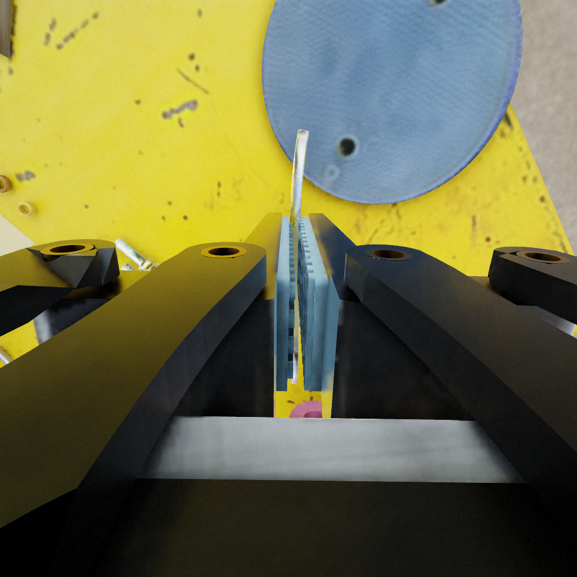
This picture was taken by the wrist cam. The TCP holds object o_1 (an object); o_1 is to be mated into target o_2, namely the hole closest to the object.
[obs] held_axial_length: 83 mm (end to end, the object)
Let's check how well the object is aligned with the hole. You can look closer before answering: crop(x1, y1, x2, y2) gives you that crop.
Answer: crop(210, 290, 380, 460)
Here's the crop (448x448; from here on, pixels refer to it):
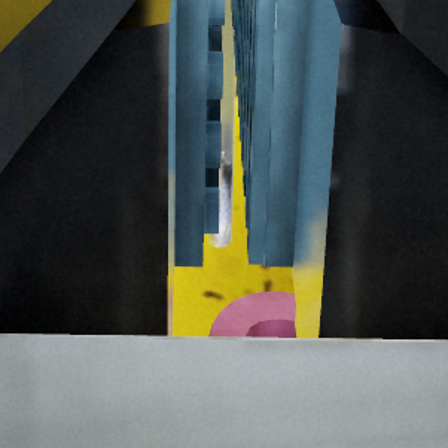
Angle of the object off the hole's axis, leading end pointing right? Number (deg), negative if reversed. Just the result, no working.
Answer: +1
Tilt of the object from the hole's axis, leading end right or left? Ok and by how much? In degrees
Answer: 1° right
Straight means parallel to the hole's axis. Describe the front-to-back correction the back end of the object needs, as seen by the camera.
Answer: Leaning toward the camera
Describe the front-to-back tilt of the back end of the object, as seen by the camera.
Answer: Leaning away from the camera
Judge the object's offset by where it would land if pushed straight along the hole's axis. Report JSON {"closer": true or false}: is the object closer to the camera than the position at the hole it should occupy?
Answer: {"closer": false}
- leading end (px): (218, 242)
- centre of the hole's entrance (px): (279, 339)
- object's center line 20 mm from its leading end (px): (224, 102)
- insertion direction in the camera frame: [-0.03, 0.91, 0.42]
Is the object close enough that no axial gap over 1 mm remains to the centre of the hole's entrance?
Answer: no
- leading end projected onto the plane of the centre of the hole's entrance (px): (215, 314)
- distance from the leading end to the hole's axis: 9.8 mm
